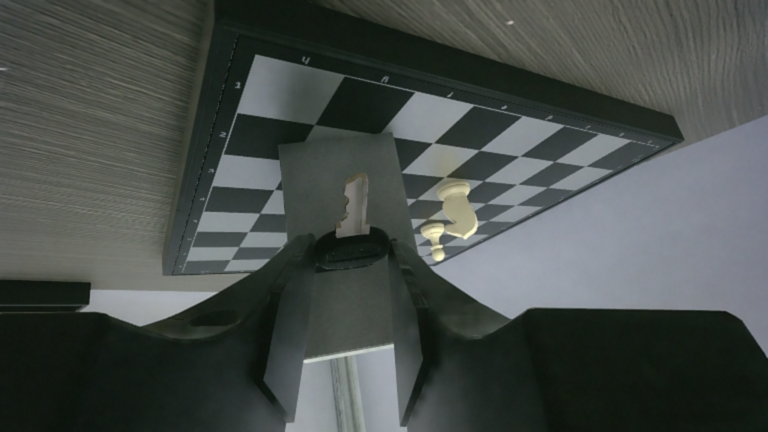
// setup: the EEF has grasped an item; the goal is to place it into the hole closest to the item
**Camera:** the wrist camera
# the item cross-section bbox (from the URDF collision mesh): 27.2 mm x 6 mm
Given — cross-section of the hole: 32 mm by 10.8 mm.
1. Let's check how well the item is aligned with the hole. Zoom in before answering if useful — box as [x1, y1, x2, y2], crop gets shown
[240, 160, 480, 400]
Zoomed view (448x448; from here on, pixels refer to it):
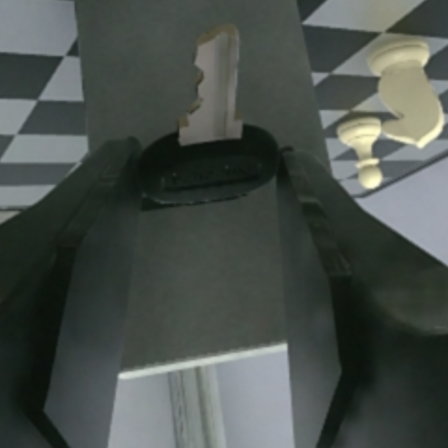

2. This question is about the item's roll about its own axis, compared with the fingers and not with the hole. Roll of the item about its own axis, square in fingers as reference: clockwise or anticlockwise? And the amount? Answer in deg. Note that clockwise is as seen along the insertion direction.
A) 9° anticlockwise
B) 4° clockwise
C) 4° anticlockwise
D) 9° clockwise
A

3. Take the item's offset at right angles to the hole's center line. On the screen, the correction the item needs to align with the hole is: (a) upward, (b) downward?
(a) upward

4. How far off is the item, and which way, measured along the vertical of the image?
9.2 mm toward the bottom

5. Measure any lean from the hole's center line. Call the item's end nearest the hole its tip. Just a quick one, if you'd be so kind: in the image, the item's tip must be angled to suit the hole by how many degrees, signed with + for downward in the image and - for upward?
-4°

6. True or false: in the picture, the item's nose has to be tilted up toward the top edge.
True

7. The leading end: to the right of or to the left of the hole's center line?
Right

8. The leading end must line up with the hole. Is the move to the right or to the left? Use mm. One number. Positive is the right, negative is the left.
-4.9
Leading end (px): (209,190)
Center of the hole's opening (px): (190,182)
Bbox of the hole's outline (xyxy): [121, 152, 258, 214]
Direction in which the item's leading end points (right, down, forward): [-0.08, 0.43, 0.90]
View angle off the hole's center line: 16°
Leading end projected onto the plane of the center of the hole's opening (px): (209,220)
